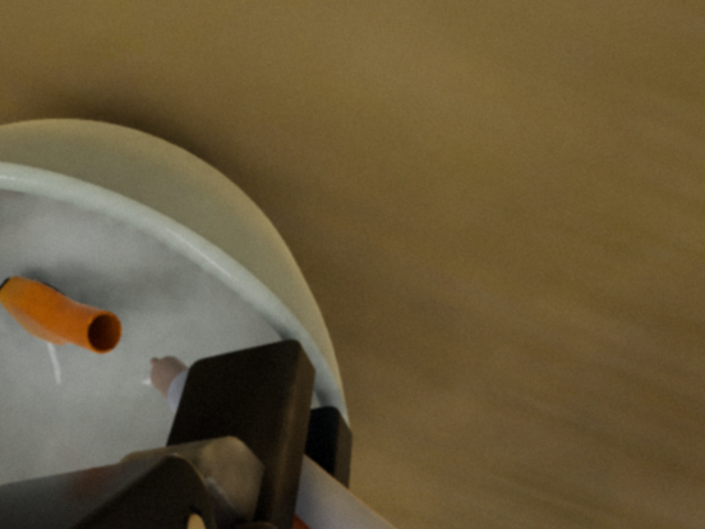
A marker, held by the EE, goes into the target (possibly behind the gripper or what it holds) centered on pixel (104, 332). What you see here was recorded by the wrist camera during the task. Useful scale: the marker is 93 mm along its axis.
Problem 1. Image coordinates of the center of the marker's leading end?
(152, 360)

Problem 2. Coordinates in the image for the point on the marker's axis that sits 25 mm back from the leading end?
(205, 409)

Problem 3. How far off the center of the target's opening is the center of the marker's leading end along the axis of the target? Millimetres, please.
20.1 mm

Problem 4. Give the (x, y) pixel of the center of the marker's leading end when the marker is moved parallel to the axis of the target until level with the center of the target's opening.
(106, 344)

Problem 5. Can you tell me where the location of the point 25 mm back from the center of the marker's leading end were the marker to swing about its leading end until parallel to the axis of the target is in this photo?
(225, 386)

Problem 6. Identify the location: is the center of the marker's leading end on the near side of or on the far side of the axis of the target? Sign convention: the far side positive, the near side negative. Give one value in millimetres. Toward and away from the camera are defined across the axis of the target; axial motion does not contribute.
1.6

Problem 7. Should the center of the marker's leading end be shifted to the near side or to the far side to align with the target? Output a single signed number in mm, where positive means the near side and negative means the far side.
1.6

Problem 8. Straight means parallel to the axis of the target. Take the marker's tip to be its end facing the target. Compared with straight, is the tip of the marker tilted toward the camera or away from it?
The tip is tilted 5.2° away from the camera.

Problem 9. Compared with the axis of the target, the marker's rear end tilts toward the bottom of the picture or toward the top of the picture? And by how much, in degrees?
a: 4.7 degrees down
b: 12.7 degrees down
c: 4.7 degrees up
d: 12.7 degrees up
b

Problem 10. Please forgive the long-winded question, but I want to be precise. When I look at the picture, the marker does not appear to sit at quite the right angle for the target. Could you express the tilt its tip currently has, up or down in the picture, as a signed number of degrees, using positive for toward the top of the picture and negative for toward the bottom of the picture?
+12.7°

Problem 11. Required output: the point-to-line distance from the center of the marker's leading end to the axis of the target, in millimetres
2.9
